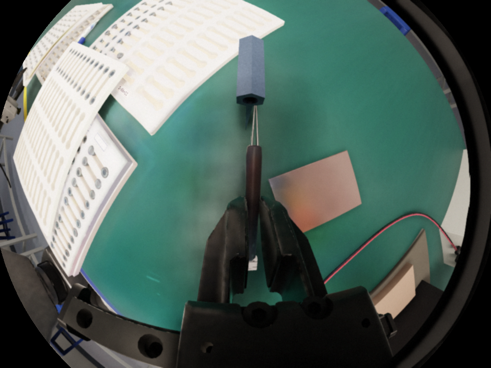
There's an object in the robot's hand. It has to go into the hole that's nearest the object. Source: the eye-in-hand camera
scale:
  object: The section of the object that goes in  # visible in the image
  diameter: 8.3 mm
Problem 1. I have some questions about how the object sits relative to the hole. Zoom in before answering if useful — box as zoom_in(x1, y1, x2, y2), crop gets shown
zoom_in(200, 60, 300, 160)
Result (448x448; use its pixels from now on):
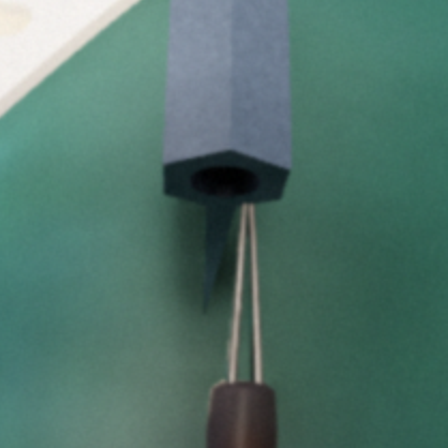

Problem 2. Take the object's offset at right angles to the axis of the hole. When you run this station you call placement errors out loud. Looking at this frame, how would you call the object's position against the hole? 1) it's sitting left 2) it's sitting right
2

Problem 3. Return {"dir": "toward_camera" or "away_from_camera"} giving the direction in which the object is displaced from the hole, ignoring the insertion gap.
{"dir": "toward_camera"}

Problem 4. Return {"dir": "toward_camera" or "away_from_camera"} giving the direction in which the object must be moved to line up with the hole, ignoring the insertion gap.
{"dir": "away_from_camera"}

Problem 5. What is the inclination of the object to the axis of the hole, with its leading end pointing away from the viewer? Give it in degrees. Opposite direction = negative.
-14

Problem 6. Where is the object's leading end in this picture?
(248, 203)

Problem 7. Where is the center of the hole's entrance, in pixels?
(225, 182)

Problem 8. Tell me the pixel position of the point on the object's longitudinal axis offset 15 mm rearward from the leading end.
(245, 324)

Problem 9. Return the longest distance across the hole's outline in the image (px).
71

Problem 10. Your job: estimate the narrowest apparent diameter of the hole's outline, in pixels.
31

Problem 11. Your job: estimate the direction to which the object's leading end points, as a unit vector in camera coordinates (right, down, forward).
[0.02, -0.96, -0.26]

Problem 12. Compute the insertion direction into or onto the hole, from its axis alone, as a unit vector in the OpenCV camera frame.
[0.02, -1.00, -0.02]

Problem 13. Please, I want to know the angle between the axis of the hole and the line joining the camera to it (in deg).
64

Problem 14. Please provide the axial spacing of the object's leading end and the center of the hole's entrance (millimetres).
6

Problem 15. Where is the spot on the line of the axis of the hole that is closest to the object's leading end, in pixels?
(224, 220)

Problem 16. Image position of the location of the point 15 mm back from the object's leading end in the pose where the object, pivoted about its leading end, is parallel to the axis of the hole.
(247, 319)

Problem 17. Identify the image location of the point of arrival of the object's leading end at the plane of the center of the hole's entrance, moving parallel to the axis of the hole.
(248, 164)
